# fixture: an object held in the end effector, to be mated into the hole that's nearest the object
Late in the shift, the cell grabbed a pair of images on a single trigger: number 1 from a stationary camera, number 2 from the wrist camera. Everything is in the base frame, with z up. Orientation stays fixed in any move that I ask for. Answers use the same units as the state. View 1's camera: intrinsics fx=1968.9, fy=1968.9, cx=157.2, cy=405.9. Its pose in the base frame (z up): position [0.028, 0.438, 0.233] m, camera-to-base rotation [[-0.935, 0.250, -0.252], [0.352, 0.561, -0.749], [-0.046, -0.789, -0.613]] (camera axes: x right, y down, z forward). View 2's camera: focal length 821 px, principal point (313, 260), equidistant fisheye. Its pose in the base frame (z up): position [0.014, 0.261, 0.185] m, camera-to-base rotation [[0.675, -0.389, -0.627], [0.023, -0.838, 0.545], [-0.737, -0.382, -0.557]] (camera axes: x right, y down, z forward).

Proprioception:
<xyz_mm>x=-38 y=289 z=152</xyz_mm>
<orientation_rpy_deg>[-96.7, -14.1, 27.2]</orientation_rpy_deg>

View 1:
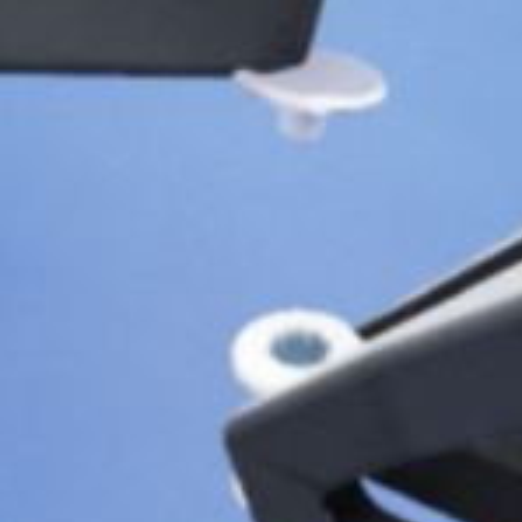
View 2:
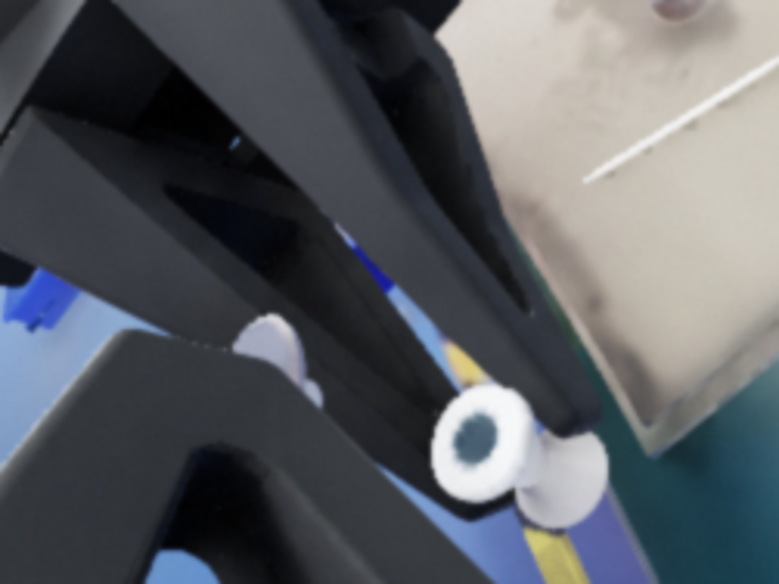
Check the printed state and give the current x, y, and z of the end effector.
x=-38 y=289 z=152
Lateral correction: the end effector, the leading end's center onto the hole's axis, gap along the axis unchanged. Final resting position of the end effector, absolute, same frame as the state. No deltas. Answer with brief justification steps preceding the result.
Now at x=-38 y=289 z=152
Move by x=1 y=2 z=0
x: -38 + 1 = -37
y: 289 + 2 = 291
z: 152 + 0 = 152
So: x=-37 y=291 z=152
